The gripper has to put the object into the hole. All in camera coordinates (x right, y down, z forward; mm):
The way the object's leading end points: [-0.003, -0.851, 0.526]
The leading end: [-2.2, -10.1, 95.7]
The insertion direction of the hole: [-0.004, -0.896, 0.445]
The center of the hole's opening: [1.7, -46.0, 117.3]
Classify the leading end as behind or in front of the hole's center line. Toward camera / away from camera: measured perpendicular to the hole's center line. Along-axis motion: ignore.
In front
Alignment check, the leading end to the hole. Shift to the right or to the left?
Right
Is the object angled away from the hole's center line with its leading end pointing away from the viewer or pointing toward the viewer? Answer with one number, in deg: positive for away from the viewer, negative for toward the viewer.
5
